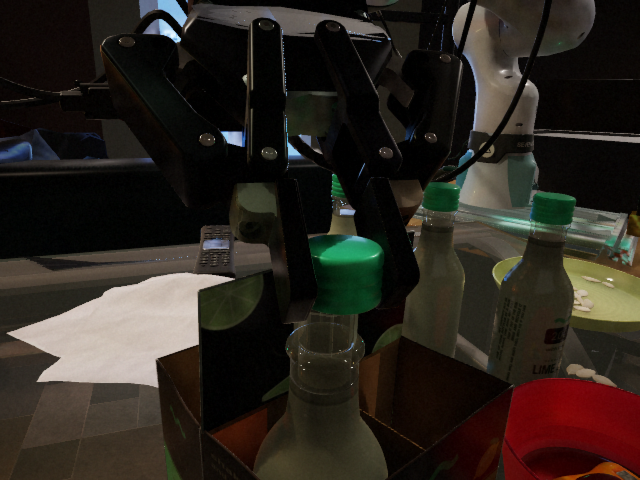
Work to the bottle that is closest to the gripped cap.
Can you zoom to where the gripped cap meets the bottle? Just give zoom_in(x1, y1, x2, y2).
zoom_in(270, 200, 420, 350)
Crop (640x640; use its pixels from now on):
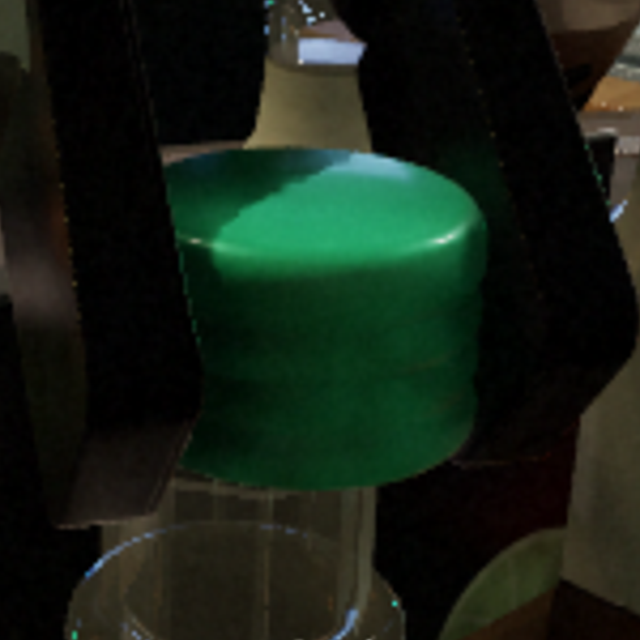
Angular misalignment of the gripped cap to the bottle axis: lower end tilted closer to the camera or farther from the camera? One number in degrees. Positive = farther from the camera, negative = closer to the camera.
-0.5
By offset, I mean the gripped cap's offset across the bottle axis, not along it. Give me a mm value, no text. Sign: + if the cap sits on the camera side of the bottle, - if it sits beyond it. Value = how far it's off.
1
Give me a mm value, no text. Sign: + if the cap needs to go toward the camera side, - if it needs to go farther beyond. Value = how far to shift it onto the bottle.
-1
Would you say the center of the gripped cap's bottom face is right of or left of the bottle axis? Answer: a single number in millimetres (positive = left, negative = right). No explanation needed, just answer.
-4
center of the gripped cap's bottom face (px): (293, 415)
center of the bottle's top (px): (243, 434)
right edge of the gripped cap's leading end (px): (473, 423)
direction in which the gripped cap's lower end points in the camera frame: [-0.03, 0.95, 0.30]
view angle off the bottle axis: 64.2°
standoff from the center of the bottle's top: 2 mm
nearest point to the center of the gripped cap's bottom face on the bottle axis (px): (244, 404)
